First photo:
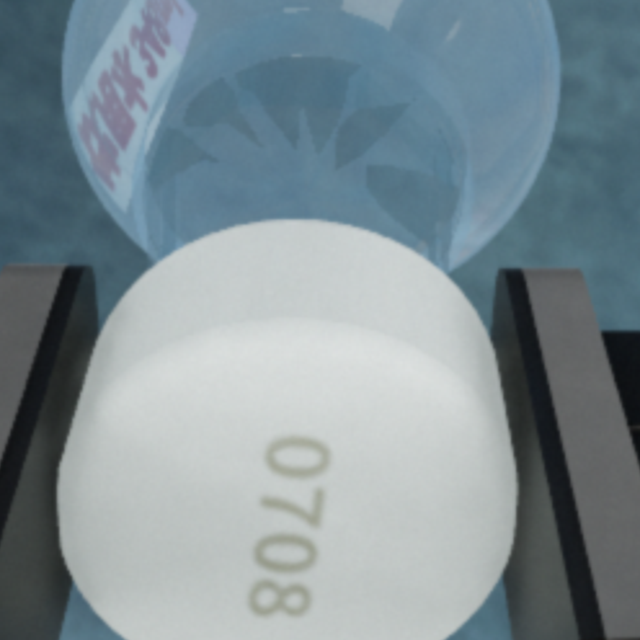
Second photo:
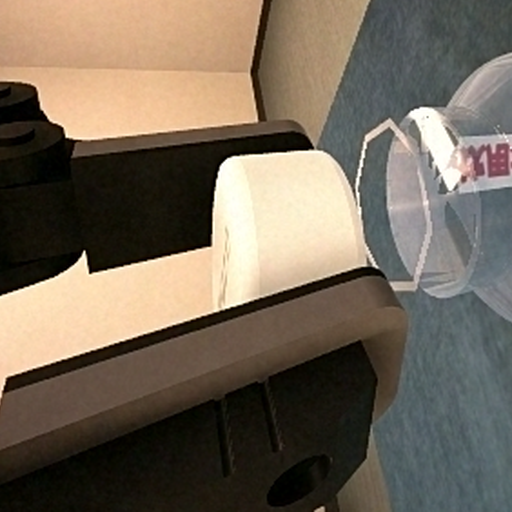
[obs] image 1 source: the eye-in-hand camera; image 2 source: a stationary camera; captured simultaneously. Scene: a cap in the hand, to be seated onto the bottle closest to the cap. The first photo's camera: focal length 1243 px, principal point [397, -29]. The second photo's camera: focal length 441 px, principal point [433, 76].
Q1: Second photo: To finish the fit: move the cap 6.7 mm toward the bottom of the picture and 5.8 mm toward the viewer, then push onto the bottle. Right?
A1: No. That move goes the wrong way. Move the cap 6.7 mm toward the top of the picture and 5.8 mm toward the viewer. Then guide it straight on.
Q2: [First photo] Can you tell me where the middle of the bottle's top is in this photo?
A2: [300, 243]
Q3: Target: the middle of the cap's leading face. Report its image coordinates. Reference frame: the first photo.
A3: [295, 386]
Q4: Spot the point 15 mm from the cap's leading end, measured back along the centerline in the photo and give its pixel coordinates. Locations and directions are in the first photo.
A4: [289, 514]
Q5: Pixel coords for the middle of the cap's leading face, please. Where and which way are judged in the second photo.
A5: [329, 254]
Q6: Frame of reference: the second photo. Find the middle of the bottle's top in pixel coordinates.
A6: [387, 204]
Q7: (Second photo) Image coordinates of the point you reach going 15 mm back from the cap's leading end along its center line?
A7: [234, 274]
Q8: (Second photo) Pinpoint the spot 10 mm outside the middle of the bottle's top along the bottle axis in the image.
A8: [332, 212]
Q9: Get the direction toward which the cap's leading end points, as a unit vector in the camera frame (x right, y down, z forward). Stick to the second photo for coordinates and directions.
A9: [0.84, 0.01, 0.54]
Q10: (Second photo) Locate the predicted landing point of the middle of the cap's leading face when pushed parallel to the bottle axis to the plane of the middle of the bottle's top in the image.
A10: [378, 245]
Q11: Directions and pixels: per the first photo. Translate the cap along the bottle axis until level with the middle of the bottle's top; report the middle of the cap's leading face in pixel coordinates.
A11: [300, 322]
